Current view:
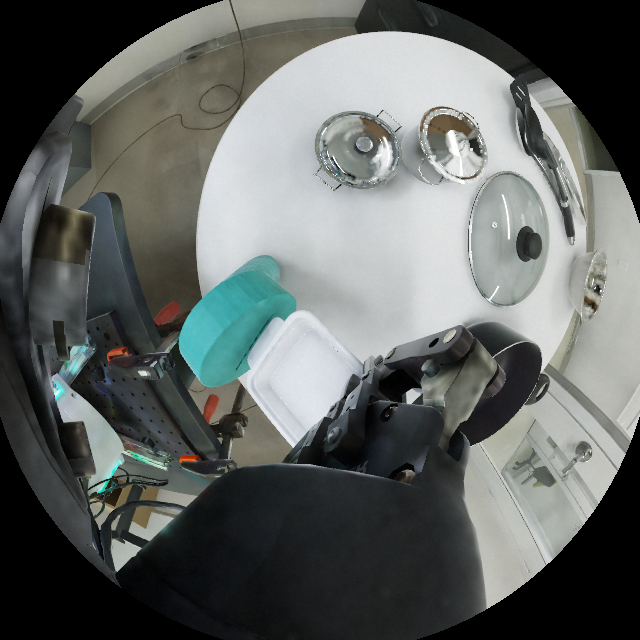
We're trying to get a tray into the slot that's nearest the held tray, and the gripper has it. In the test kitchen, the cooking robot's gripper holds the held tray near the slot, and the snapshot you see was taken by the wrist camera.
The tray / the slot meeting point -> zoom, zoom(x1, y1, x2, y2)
zoom(200, 240, 410, 450)
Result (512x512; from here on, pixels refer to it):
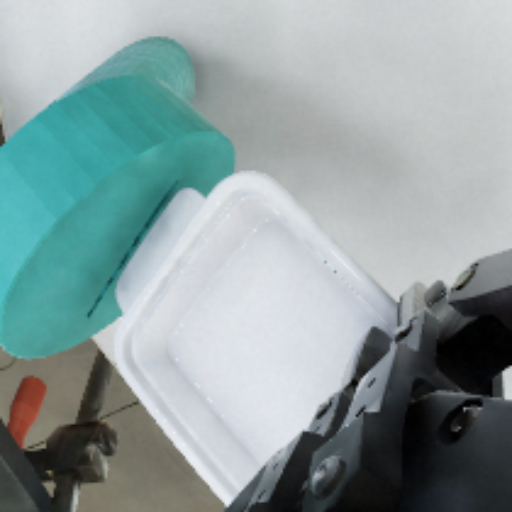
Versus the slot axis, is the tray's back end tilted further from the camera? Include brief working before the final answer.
If it were straight, the tray would be seen about 69° from end-on
It's seen about 63° from end-on
Its back end leans 69 - 63 = 6° nearer to the camera, so its leading end points further from the camera
Answer: no
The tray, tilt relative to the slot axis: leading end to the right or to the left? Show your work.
Leading end at [145, 237]
50 mm back along its center line: [231, 340]
If it were straight, that would be at [242, 335]
The difference has a component of 12.0 px to the left
At about 2.93 px/mm, that's 12.0 / 2.93 = 4.1 mm
Its back end leans asin(4.1 / 50) = 5° that way, so its leading end points to the right
Answer: right
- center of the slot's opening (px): [127, 255]
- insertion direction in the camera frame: [-0.72, -0.65, 0.22]
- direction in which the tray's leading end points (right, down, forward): [-0.66, -0.66, 0.35]
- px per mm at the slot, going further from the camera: 0.9
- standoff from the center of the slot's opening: 6.0 mm
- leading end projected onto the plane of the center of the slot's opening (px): [135, 226]
